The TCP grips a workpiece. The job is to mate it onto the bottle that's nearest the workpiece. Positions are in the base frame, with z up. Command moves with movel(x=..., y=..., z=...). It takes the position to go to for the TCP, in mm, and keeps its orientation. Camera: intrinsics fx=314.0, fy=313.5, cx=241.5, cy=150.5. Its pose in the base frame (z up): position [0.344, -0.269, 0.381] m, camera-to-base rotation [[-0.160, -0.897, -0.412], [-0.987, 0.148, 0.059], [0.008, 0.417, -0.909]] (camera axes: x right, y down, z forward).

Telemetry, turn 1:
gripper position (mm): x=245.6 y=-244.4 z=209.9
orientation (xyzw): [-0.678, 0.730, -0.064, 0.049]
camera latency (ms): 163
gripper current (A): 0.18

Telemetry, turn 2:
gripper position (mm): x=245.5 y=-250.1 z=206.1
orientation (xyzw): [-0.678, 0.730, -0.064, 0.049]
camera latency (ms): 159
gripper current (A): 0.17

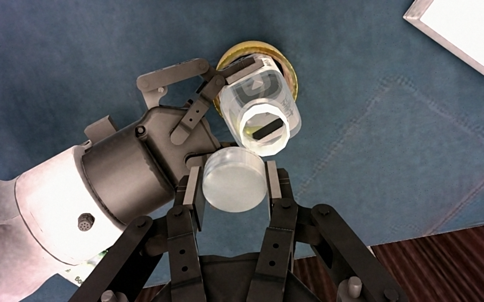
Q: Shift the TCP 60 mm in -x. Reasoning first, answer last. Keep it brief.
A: Now at x=245.5 y=-250.1 z=206.1
Move by x=-60.0 y=0.0 z=0.0
x: 245.5 - 60.0 = 185.5
y: -250.1 + 0.0 = -250.1
z: 206.1 + 0.0 = 206.1
Answer: movel(x=185.5, y=-250.1, z=206.1)

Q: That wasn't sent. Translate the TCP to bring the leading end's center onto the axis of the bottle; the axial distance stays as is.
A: movel(x=261.1, y=-273.6, z=206.1)
